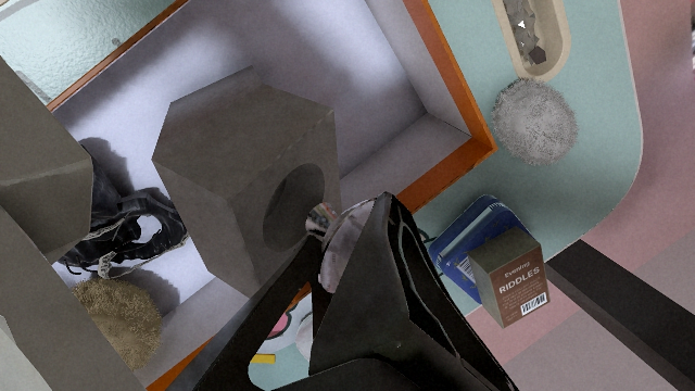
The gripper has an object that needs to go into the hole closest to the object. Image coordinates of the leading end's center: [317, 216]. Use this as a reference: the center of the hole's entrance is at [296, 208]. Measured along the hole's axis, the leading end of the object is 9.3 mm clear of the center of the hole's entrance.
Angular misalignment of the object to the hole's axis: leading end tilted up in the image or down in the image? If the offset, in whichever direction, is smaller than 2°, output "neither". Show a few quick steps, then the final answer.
Leading end at [317, 216]
10 mm back along its center line: [336, 230]
If it were straight, that would be at [340, 228]
The difference has a component of 3.6 px down in the image
At about 2.84 px/mm, that's 3.6 / 2.84 = 1.3 mm
Its back end leans asin(1.3 / 10) = 7° that way, so its leading end points up in the image
So: Up
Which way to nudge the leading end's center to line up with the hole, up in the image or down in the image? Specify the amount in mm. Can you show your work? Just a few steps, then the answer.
Leading end at [317, 216], hole at [296, 208]
Gap along the axis ≈ 9.3 mm
Pushed straight in, it lands at [297, 207]
Its miss has a component of 1.8 px up in the image
Scale that way ≈ 2.68 px/mm
Offset = 1.8 / 2.68 = 0.7 mm
So: Down, 0.7 mm
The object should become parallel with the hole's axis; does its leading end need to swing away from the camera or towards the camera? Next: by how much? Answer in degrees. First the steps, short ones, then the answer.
Leading end at [317, 216]
10 mm back along its center line: [336, 230]
If it were straight, that would be at [340, 228]
The difference has a component of 1.6 px towards the camera
At about 1.13 px/mm, that's 1.6 / 1.13 = 1.4 mm
Its back end leans asin(1.4 / 10) = 8° that way, so its leading end points away from the camera
So: Towards, 8°
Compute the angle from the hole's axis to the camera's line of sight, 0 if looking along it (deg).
60°
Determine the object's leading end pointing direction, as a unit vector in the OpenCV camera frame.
[-0.71, -0.44, 0.55]
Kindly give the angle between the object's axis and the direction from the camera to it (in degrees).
55°
